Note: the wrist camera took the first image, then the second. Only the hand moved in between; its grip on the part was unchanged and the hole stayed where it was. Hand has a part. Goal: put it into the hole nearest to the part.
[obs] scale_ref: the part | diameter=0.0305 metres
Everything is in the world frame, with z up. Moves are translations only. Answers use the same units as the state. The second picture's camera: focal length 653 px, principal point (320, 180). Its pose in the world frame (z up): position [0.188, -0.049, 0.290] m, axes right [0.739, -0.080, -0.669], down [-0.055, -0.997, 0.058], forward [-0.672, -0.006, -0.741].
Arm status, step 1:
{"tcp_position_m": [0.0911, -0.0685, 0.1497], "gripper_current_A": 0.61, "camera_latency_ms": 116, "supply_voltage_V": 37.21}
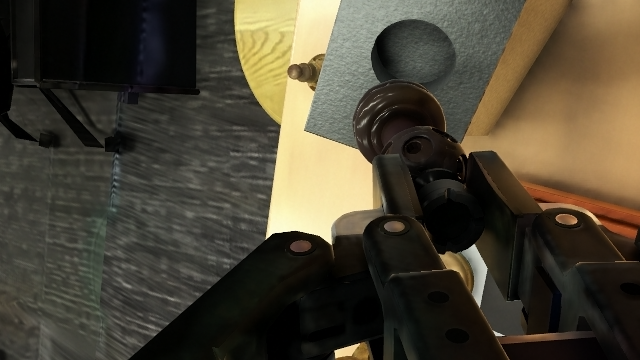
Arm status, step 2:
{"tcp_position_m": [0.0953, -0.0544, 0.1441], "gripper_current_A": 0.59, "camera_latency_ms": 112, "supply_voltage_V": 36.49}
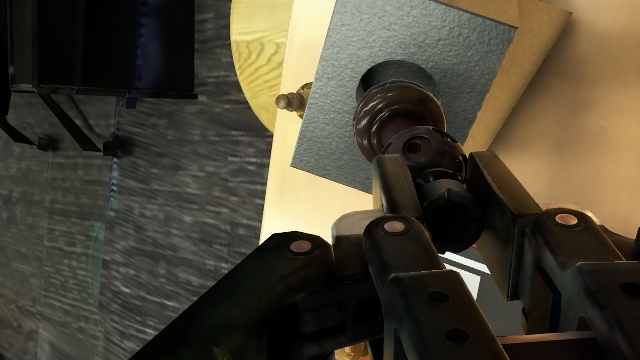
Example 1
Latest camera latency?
112 ms
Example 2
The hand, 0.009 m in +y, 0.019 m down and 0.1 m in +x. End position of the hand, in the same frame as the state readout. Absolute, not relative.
[0.1953, -0.0454, 0.1251]
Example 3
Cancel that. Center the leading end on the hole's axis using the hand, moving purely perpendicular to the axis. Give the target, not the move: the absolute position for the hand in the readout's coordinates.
[0.0935, -0.0551, 0.1444]
